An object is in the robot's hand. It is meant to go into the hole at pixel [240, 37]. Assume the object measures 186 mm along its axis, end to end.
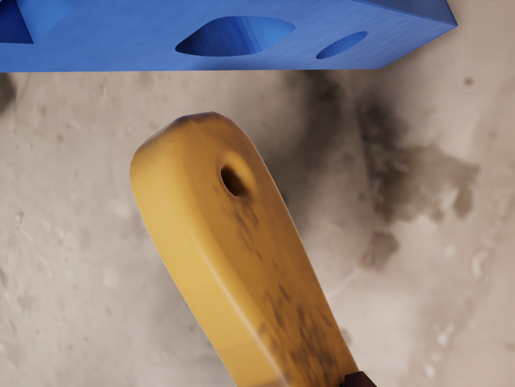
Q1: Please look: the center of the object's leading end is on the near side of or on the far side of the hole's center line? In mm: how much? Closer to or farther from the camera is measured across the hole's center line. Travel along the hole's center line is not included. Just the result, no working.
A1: Near side, 6 mm
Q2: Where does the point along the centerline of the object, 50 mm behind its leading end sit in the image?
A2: (276, 326)
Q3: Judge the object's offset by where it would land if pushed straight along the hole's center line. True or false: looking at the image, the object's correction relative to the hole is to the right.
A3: True
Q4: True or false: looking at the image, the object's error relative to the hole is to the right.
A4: False
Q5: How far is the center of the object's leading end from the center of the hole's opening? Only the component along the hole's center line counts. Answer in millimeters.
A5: 14 mm
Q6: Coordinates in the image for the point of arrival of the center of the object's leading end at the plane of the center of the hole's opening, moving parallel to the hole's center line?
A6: (152, 68)
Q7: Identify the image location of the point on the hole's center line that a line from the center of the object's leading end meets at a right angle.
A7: (264, 92)
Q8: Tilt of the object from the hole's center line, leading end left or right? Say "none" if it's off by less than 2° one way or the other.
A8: Left
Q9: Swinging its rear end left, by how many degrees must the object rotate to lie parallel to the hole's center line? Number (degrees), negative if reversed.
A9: 3
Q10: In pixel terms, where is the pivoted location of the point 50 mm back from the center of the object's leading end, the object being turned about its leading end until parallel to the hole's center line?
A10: (267, 331)
